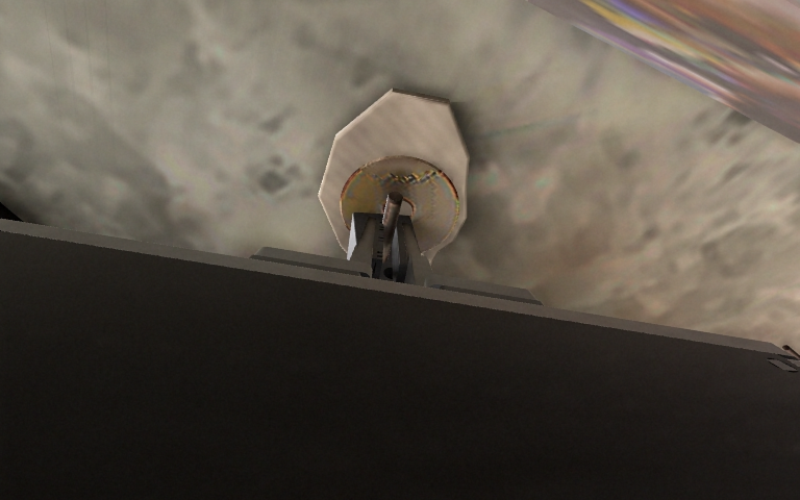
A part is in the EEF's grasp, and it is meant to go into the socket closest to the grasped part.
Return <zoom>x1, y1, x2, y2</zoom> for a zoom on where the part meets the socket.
<zoom>310, 200, 430, 320</zoom>
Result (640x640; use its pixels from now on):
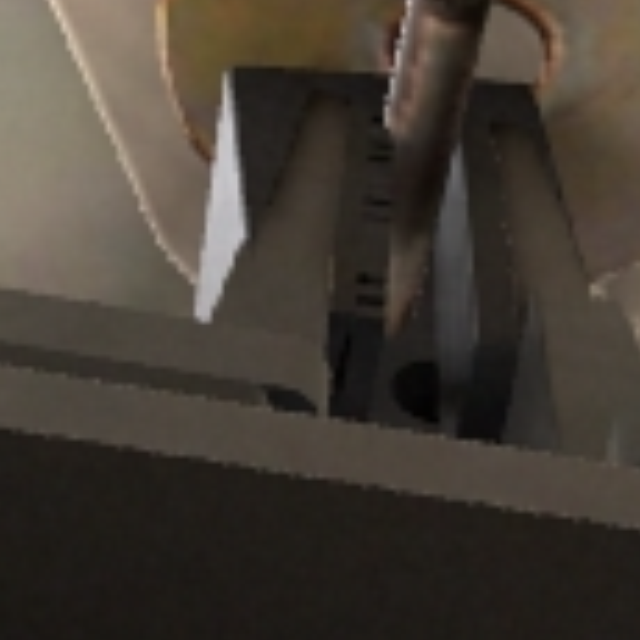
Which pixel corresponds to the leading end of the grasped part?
(380, 310)
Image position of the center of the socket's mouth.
(437, 391)
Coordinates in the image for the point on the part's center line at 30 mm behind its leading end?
(429, 94)
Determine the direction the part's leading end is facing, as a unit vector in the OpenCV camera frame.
[-0.17, 0.61, 0.78]
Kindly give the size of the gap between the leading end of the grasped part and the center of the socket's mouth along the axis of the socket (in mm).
5.8 mm
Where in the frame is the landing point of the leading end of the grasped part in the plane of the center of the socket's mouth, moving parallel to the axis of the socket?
(371, 356)
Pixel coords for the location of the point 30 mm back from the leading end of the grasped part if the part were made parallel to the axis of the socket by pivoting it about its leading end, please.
(434, 46)
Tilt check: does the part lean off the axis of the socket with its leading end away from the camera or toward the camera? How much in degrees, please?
Away, 12°
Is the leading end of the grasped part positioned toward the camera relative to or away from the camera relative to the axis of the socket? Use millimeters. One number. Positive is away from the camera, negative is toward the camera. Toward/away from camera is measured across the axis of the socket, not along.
2.9
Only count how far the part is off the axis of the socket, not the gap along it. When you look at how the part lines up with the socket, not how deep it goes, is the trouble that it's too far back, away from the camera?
Yes
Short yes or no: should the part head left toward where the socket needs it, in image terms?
No
